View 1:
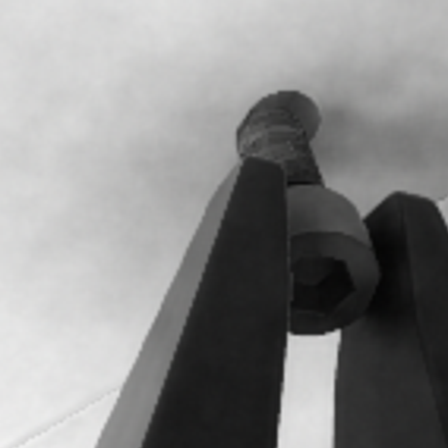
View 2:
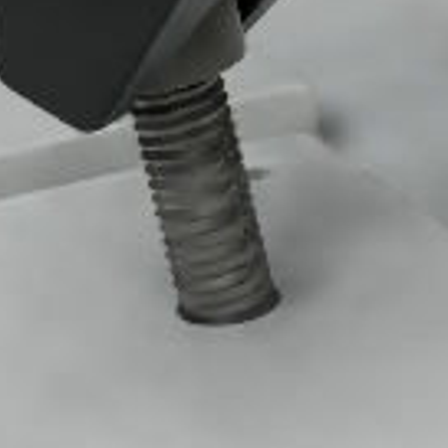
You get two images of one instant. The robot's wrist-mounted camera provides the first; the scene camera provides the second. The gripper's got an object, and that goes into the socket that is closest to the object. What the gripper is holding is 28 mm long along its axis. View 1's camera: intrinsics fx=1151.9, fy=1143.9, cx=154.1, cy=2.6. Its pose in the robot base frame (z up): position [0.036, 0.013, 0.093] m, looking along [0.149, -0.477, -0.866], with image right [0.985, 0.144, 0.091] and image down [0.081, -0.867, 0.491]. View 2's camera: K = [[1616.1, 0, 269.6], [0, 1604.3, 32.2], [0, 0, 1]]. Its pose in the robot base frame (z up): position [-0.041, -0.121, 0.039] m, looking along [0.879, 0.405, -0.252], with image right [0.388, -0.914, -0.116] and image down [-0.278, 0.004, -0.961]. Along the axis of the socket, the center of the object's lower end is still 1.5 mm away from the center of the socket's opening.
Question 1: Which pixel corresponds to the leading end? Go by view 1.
(269, 135)
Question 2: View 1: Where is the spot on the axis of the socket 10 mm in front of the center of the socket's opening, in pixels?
(300, 175)
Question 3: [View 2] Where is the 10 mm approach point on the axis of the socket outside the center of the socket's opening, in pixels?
(213, 192)
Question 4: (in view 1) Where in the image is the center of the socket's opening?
(283, 123)
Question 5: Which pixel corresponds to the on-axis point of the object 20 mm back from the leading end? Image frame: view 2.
(171, 72)
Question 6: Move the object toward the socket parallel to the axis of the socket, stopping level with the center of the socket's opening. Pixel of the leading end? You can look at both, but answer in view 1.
(266, 127)
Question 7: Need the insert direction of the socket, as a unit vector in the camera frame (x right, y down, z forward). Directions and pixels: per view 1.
[-0.09, -0.49, 0.87]
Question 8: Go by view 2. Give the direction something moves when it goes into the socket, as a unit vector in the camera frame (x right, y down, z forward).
[0.12, 0.96, 0.25]
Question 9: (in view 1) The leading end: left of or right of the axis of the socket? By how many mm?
Left, 2.0 mm
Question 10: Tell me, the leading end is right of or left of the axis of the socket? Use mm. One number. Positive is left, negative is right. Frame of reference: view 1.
2.0
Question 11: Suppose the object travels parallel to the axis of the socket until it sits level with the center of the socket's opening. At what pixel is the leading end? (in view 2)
(228, 311)
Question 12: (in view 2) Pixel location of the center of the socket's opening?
(228, 301)
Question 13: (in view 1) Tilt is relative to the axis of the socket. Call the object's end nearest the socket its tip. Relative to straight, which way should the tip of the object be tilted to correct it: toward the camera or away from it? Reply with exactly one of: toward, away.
toward
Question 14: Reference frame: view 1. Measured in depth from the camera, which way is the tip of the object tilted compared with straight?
Away from the camera
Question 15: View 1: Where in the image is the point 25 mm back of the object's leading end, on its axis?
(309, 264)
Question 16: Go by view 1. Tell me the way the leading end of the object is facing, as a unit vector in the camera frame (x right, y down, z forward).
[-0.07, -0.40, 0.91]
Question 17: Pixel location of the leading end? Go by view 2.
(226, 294)
